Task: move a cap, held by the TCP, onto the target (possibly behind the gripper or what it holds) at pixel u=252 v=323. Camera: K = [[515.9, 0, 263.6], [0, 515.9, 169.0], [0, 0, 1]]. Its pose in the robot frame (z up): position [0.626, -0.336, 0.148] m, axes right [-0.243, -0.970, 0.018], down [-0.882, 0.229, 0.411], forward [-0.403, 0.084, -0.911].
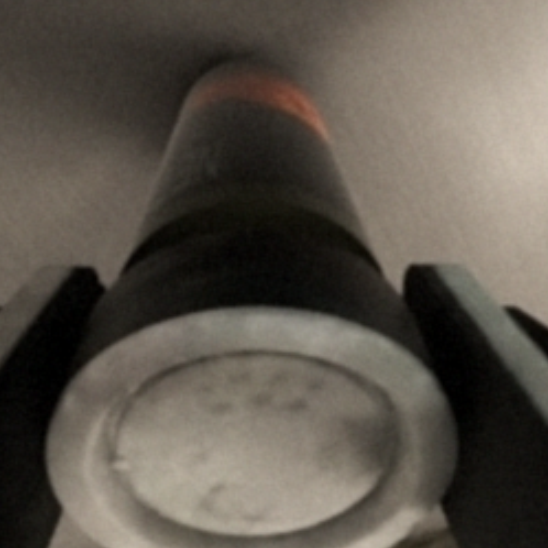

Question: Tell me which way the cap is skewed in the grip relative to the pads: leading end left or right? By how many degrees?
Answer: Left, 1°

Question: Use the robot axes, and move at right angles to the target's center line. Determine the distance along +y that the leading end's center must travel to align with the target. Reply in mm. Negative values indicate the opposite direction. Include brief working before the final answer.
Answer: Move right ≈ 0.0 mm, along [-0.26, -0.97, 0.00]
Move to the far side ≈ 3.2 mm, along [-0.97, 0.26, 0.00]
y: 0.0 × -0.97 + 3.2 × 0.26 = 0.8 mm
Answer: 0.8

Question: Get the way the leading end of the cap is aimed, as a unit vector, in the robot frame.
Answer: [0.03, 0.01, -1.00]

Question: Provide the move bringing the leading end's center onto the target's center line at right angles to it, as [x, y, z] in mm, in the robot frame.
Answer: [-3.1, 0.8, 0.0]

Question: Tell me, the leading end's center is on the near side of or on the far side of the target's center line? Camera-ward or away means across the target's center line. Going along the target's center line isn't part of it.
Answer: Near side

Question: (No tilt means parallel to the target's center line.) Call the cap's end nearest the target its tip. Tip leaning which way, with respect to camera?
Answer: Toward the camera.

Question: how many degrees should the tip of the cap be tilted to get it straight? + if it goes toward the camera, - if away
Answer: -2°

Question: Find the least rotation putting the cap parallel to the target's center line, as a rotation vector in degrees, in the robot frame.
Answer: [0, 2, 0]
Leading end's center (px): x=251, y=371
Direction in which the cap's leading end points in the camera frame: [-0.03, -0.44, 0.90]
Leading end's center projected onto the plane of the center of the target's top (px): x=252, y=305
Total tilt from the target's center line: 2°
